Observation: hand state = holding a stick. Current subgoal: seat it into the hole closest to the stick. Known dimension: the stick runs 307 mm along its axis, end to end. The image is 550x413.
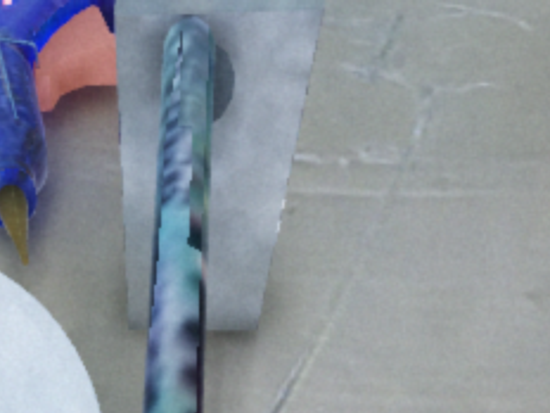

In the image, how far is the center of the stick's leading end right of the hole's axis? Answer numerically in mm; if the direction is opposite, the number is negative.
-2.4
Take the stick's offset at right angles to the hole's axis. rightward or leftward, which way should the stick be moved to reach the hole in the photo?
rightward
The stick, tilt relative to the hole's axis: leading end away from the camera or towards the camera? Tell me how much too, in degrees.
4.2° towards
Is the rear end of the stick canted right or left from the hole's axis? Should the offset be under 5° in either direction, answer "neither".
neither
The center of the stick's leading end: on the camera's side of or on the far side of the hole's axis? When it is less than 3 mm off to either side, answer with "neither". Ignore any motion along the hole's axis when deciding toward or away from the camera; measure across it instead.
Camera's side
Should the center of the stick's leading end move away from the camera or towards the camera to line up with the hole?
Away
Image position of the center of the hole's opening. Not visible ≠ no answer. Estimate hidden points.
(198, 87)
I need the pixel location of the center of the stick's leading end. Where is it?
(189, 50)
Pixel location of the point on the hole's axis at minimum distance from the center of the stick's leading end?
(198, 97)
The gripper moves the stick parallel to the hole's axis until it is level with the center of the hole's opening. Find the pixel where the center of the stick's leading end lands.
(189, 40)
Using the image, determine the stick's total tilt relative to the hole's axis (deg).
4.3
